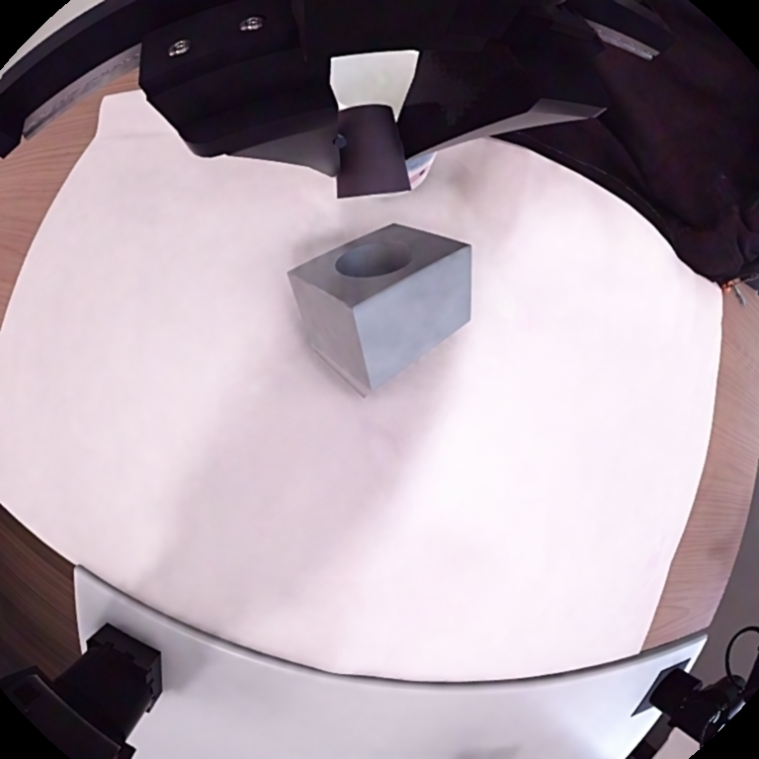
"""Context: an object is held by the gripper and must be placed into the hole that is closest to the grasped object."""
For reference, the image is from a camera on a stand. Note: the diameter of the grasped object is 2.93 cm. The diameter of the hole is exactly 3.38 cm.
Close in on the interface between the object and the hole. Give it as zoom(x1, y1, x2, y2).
zoom(260, 50, 510, 300)
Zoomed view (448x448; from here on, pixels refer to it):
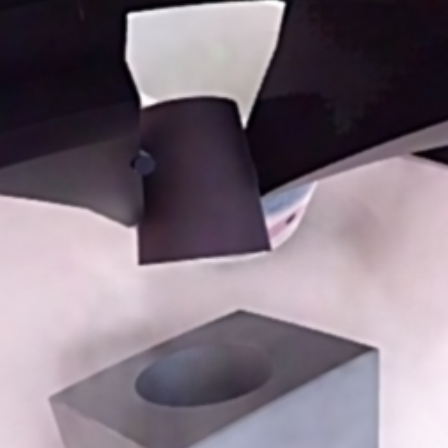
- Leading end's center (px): (204, 256)
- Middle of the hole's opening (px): (204, 372)
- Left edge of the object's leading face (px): (137, 265)
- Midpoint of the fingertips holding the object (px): (189, 203)
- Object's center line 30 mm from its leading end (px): (188, 127)
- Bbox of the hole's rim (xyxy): [134, 344, 276, 406]
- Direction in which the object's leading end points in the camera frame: [0.11, 0.83, 0.55]
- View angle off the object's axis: 88 degrees
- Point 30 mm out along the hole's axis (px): (183, 252)
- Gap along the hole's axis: 28.0 mm
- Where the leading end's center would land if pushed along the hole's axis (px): (222, 367)
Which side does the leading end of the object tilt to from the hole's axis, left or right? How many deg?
Left, 3 degrees
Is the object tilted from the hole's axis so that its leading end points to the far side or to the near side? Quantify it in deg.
Near side, 12 degrees
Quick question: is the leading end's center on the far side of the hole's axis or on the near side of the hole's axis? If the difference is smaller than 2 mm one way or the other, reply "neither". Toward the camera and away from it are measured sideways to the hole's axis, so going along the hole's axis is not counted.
neither
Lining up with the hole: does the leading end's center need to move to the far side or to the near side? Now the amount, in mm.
Near side, 1.3 mm
